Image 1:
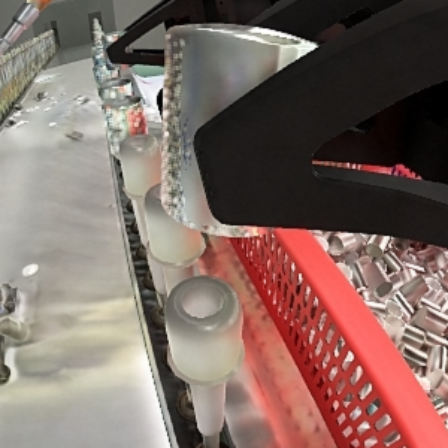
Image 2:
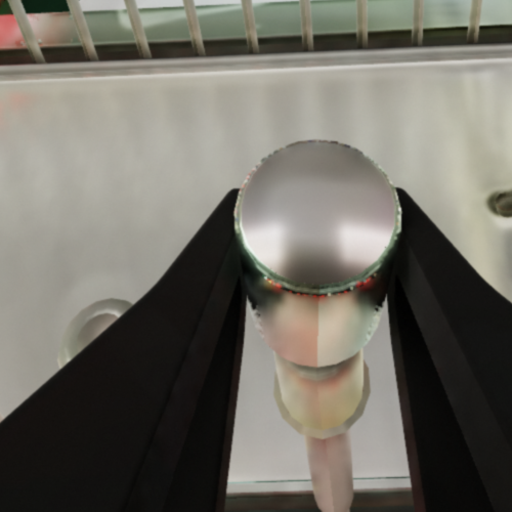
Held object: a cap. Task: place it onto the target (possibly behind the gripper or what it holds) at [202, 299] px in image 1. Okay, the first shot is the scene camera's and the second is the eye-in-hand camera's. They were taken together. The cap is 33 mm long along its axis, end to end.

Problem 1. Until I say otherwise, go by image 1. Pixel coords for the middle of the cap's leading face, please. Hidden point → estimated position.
[225, 199]

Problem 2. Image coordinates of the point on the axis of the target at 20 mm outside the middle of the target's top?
[200, 238]

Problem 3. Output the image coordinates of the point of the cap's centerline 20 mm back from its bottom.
[237, 100]

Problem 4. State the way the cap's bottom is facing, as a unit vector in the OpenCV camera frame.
[-0.07, 0.78, 0.62]

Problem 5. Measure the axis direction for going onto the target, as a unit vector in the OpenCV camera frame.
[0.04, 0.72, 0.69]

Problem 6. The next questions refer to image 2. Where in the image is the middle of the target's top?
[316, 329]

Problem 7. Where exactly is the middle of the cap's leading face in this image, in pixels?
[316, 291]

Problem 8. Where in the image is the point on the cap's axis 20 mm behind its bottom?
[317, 243]

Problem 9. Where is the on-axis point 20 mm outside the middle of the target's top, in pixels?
[311, 282]

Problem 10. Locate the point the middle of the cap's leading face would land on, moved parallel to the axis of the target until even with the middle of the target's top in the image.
[322, 357]

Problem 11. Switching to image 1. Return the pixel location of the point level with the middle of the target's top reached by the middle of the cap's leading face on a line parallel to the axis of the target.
[223, 289]

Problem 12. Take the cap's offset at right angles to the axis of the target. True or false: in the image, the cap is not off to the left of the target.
True

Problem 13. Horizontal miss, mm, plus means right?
5.1 mm

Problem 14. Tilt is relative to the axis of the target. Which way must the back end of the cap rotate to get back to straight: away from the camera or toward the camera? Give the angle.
Toward the camera, 5°

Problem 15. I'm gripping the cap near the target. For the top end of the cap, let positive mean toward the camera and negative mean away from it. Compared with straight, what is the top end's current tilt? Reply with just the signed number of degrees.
-5

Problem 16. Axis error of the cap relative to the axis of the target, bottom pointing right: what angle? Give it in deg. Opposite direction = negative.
-6

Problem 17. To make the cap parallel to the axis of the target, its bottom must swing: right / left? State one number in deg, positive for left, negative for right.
-6

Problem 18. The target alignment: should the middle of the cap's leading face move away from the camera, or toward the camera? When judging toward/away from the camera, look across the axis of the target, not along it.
Toward

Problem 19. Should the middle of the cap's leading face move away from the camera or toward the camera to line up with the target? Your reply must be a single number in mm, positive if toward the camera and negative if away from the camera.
3.2

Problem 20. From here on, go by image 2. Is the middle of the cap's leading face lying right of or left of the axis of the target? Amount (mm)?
0.9 mm right

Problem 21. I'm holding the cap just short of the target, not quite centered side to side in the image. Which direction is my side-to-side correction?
Leftward.
